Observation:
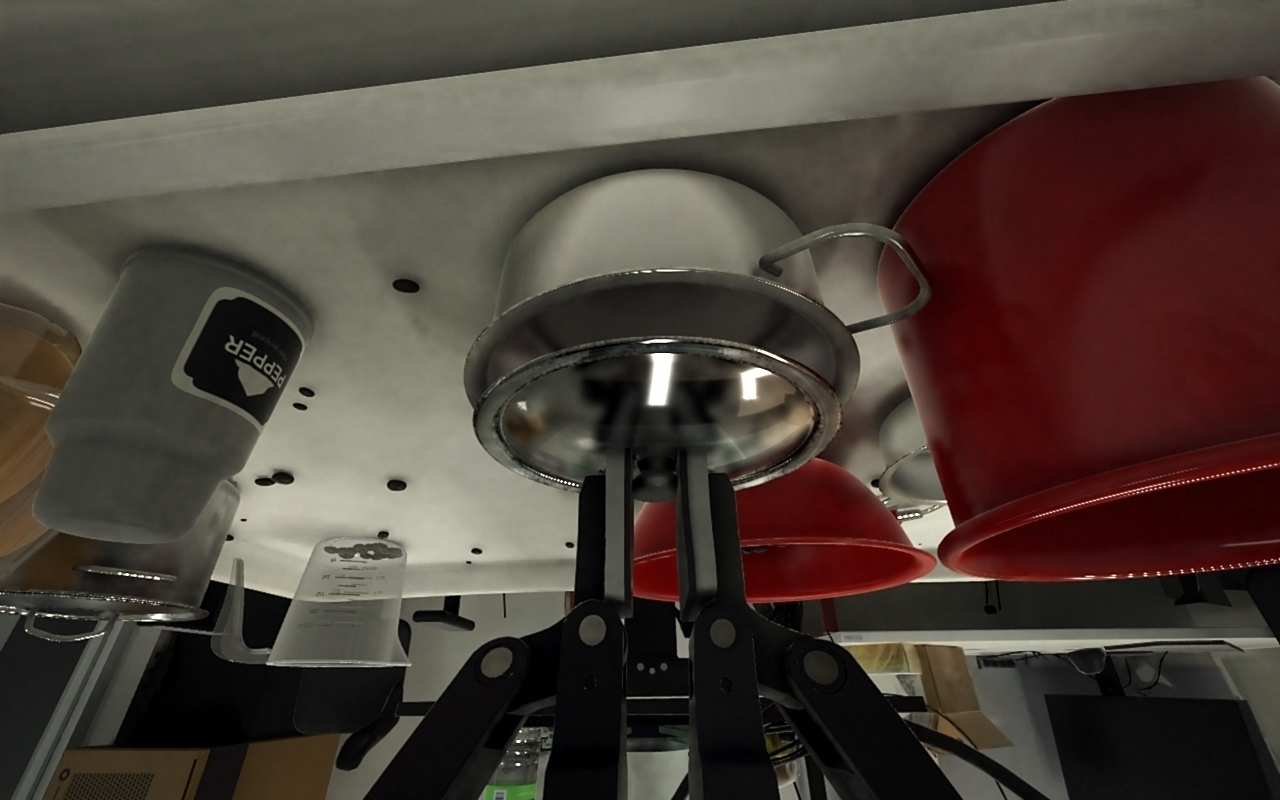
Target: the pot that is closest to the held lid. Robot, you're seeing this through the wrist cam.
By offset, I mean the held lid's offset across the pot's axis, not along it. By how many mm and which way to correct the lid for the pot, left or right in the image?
1.5 mm right

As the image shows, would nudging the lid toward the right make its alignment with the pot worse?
No

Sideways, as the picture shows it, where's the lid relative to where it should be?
Too far left

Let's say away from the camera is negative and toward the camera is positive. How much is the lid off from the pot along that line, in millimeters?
-9.4 mm

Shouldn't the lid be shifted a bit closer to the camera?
Yes

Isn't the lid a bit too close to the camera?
No
